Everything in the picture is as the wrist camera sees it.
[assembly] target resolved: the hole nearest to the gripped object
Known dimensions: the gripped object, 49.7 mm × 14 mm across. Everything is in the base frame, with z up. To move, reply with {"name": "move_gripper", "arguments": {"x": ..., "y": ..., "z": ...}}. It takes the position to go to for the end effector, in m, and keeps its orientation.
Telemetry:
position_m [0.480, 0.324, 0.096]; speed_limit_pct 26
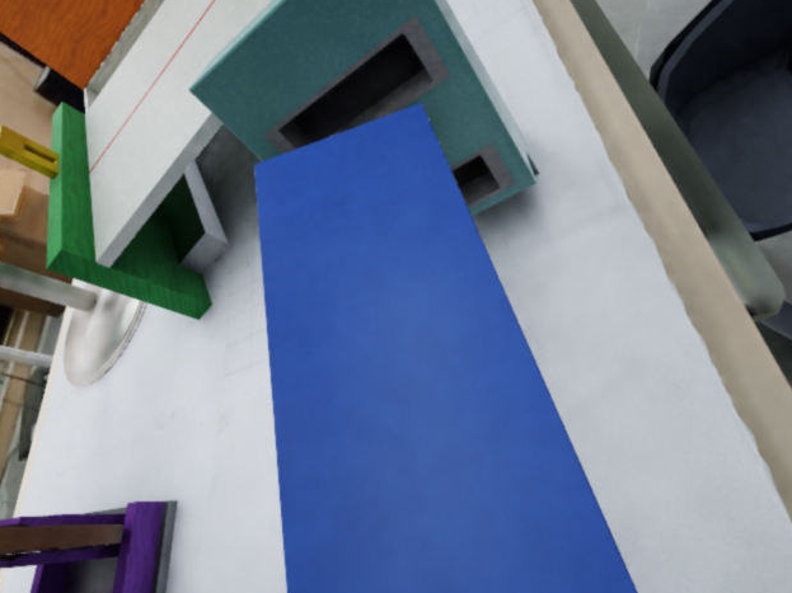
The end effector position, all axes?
[0.480, 0.324, 0.096]

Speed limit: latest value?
26%
